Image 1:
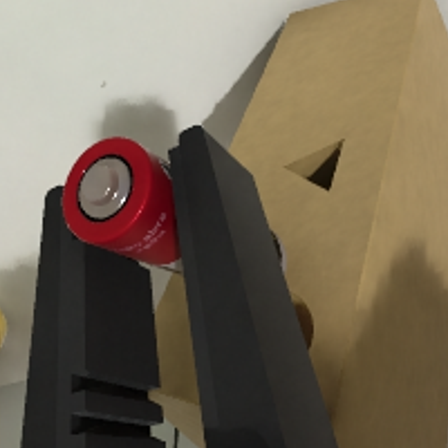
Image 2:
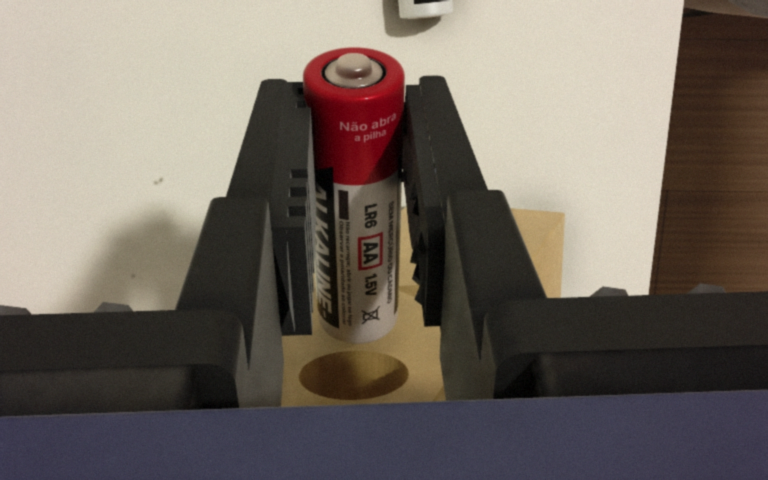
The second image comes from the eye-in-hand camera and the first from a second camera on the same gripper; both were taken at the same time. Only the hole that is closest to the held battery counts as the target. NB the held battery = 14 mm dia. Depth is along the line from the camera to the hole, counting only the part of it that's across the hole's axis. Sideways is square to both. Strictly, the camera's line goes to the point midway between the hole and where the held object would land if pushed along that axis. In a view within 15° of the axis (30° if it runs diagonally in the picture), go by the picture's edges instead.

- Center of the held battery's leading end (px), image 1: [253, 261]
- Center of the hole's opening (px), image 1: [265, 333]
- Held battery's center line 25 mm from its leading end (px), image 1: [192, 231]
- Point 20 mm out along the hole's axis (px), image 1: [211, 269]
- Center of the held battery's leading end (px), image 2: [357, 316]
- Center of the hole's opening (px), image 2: [353, 373]
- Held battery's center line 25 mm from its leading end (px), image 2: [355, 205]
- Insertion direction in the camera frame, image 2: [0.01, 0.95, 0.30]
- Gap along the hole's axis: 5 mm
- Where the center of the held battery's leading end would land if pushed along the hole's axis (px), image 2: [358, 344]
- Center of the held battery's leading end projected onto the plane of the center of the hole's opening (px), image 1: [265, 277]
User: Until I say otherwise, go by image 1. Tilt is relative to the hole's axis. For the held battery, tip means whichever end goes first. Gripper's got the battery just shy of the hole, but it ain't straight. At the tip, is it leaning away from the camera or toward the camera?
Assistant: Away
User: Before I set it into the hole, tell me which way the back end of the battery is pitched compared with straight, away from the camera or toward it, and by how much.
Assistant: Toward the camera by 22°
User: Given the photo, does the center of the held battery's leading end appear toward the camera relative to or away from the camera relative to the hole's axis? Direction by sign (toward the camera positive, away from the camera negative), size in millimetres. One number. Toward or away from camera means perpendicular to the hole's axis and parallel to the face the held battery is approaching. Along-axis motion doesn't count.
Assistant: -10
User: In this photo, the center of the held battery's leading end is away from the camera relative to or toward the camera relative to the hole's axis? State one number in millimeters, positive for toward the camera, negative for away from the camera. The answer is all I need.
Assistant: -10
